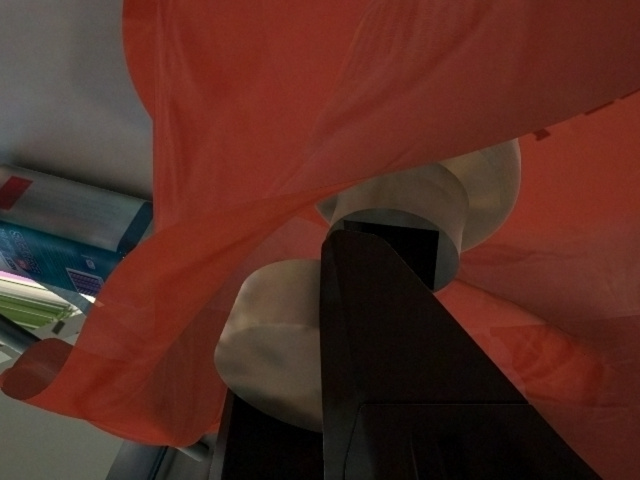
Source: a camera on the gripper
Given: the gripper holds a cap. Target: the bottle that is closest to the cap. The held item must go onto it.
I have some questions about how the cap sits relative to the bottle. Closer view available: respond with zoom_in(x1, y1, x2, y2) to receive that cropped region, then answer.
zoom_in(160, 10, 550, 400)
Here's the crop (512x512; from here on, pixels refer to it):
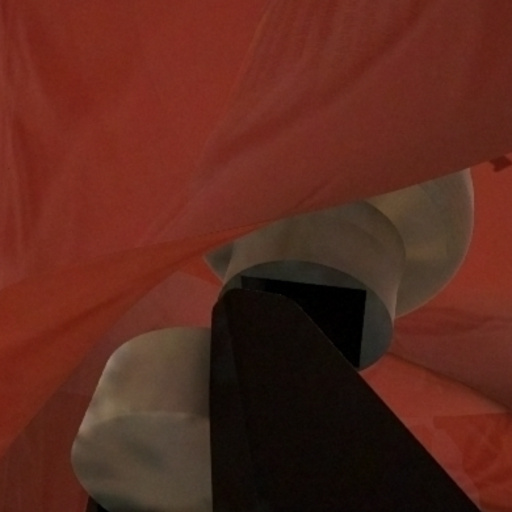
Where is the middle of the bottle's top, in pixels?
[302, 324]
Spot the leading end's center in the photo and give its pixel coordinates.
[226, 413]
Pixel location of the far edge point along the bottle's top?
[287, 374]
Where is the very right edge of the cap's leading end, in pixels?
[353, 444]
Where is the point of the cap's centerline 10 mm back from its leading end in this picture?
[211, 469]
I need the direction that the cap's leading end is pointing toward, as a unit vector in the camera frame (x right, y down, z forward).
[0.23, -0.72, 0.66]
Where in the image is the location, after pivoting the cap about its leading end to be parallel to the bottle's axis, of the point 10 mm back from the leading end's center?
[210, 470]
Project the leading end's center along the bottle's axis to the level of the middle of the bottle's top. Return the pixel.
[257, 301]
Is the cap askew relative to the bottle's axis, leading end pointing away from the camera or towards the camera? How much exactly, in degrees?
1 degree away
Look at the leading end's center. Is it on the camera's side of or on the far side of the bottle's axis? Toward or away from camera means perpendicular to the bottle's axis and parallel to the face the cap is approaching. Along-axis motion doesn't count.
Camera's side
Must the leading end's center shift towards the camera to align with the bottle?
No
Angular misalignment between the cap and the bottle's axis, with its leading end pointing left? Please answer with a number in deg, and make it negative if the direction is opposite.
1
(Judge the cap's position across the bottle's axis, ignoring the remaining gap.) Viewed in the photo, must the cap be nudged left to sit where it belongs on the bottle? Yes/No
No
